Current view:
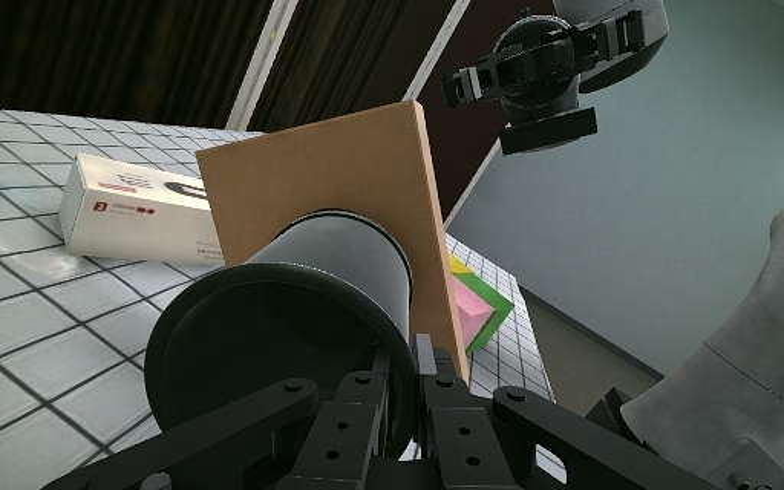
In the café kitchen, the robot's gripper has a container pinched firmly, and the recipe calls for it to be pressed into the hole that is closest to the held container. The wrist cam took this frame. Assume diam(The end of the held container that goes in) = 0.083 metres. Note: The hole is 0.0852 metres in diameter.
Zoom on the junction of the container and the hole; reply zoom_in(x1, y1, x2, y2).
zoom_in(160, 90, 540, 470)
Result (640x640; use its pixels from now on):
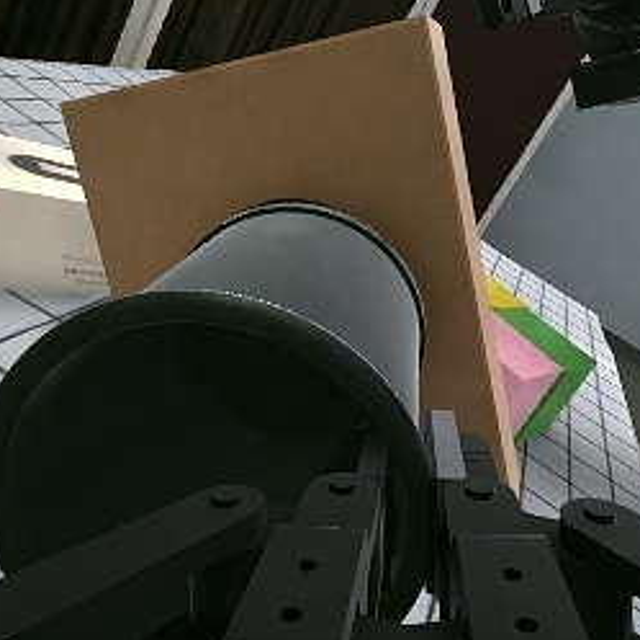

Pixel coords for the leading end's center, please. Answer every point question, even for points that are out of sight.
(298, 327)

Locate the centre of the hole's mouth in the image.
(296, 321)

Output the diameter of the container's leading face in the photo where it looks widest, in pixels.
255

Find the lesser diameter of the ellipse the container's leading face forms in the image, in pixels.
233

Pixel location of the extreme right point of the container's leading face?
(425, 328)

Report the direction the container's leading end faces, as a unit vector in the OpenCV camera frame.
[0.05, -0.28, 0.96]

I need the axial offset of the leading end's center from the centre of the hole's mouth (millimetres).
12.4

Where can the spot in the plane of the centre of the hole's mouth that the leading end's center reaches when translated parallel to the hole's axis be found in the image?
(310, 316)

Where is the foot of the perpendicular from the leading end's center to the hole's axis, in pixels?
(283, 333)

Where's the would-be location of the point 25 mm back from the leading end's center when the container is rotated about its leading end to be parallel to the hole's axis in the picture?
(269, 354)

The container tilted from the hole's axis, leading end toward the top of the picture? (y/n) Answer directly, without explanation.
yes

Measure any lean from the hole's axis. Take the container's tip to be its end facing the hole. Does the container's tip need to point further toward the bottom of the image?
Yes

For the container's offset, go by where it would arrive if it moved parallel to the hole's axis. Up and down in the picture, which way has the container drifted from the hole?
Up

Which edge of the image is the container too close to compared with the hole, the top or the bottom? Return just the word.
top

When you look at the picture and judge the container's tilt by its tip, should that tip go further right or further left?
The tip should go further right.

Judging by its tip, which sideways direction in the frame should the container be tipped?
Right

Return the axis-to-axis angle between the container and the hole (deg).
9.9
